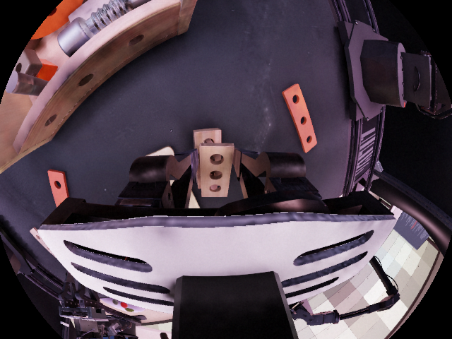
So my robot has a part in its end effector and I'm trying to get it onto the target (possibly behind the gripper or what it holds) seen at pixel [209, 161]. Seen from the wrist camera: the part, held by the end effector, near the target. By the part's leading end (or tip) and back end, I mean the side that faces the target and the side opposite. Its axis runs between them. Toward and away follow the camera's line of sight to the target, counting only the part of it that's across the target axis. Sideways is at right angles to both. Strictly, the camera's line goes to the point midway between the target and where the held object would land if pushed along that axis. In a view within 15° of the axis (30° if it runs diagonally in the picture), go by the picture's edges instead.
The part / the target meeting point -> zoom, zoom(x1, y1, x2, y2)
zoom(160, 80, 290, 210)
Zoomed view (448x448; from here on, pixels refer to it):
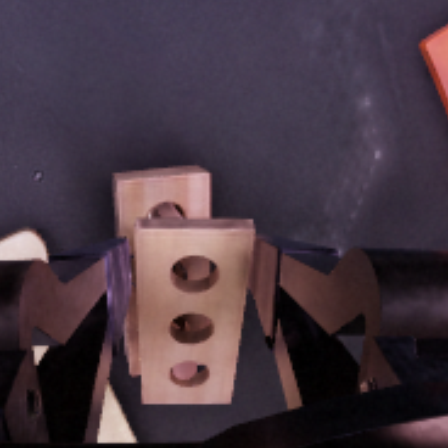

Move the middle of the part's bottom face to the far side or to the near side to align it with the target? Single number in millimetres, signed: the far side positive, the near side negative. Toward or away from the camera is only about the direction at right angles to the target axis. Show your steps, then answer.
Leading end at [189, 317], target at [167, 280]
Gap along the axis ≈ 26.5 mm
Pushed straight on, it lands at [168, 281]
Its miss has a component of 1.3 px to the far side
Scale that way ≈ 2.74 px/mm
Offset = 1.3 / 2.74 = 0.5 mm
Answer: -0.5

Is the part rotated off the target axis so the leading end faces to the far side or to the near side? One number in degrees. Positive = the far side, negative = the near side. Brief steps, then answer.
Leading end at [189, 317]
10 mm back along its center line: [190, 343]
If it were straight, that would be at [199, 334]
The difference has a component of 5.4 px to the far side
At about 3.09 px/mm, that's 5.4 / 3.09 = 1.7 mm
Its back end leans asin(1.7 / 10) = 10° that way, so its leading end points to the near side
Answer: -10

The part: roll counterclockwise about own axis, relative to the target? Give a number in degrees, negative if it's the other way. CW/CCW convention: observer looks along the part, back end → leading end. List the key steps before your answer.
Across its leading end, its midline runs from [138, 318] to [239, 317]
Matched to the target, that would run from [139, 318] to [239, 317]
So it's rolled about 1° clockwise
Answer: -1

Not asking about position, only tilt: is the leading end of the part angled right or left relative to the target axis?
right

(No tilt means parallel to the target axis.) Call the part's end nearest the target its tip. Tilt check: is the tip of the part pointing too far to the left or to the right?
right
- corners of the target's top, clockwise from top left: [116, 179], [211, 171], [211, 364], [130, 377]
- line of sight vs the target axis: 27°
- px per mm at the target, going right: 3.1
